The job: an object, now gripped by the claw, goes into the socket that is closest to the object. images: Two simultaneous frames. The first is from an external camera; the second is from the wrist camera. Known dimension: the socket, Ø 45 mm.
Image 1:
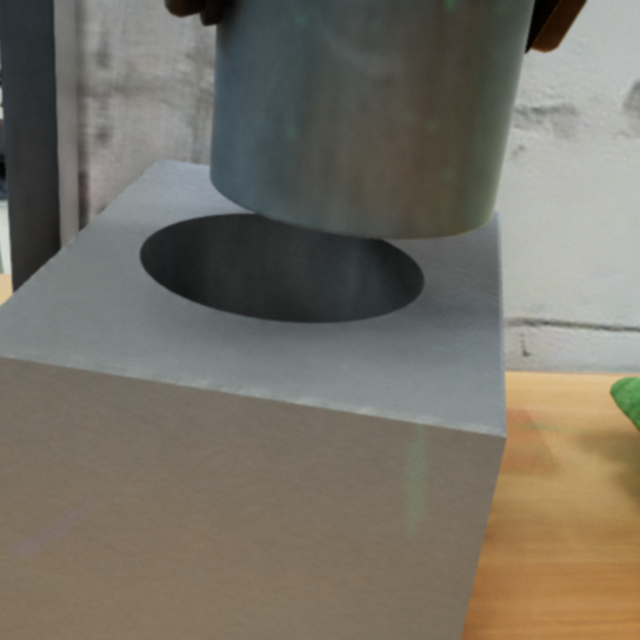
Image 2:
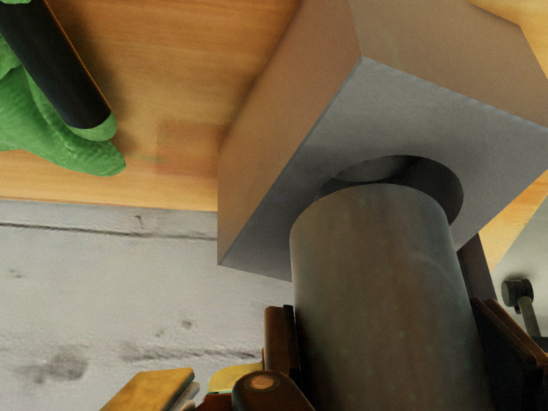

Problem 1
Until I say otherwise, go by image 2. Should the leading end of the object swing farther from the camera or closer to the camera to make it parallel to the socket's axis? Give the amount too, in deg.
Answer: 1 deg farther
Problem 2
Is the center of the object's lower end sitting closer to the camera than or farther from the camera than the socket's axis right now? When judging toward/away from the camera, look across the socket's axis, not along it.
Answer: Closer
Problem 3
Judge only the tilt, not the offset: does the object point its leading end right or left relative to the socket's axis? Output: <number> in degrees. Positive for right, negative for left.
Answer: +1
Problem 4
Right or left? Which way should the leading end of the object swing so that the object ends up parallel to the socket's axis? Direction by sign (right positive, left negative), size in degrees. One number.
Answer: -1
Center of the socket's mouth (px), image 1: (285, 262)
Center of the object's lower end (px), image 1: (353, 191)
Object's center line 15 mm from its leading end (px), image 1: (365, 88)
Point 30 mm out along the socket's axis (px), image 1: (301, 66)
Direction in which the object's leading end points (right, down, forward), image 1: [-0.13, 0.85, 0.50]
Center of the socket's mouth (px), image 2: (386, 209)
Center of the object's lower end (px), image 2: (367, 235)
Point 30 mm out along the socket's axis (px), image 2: (404, 295)
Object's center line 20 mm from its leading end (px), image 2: (378, 297)
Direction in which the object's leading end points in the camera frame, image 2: [-0.04, -0.77, 0.64]
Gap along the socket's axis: 13.5 mm
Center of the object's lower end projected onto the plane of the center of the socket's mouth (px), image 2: (360, 198)
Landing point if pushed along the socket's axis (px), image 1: (343, 275)
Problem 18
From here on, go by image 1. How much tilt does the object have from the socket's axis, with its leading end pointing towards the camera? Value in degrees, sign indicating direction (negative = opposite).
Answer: +1
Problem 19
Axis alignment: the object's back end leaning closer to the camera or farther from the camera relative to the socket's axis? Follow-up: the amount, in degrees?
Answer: 1 deg farther
